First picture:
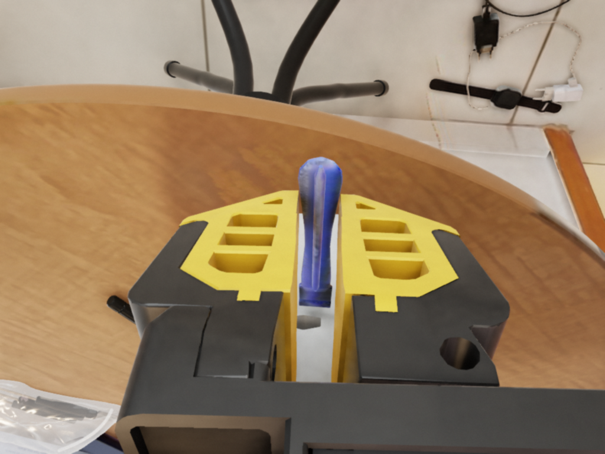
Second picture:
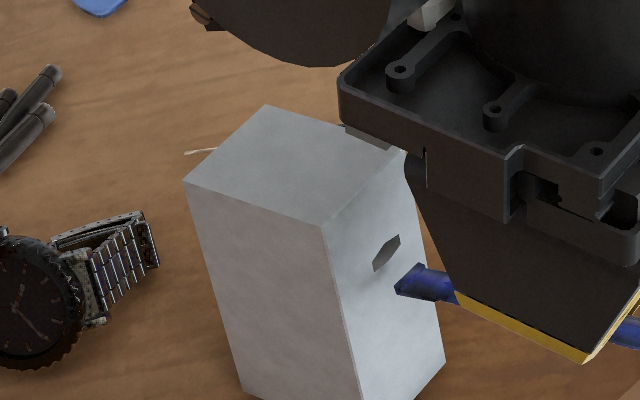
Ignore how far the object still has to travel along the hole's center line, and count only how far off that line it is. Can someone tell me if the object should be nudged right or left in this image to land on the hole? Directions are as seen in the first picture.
It should be nudged left.
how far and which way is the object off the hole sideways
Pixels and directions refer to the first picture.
4 mm right
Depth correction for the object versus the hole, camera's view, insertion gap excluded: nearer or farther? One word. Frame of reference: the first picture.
nearer
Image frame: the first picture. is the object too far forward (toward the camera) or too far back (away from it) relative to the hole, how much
too far back, 2 mm
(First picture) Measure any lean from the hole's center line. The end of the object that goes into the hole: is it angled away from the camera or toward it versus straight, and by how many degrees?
Away from the camera, 9°
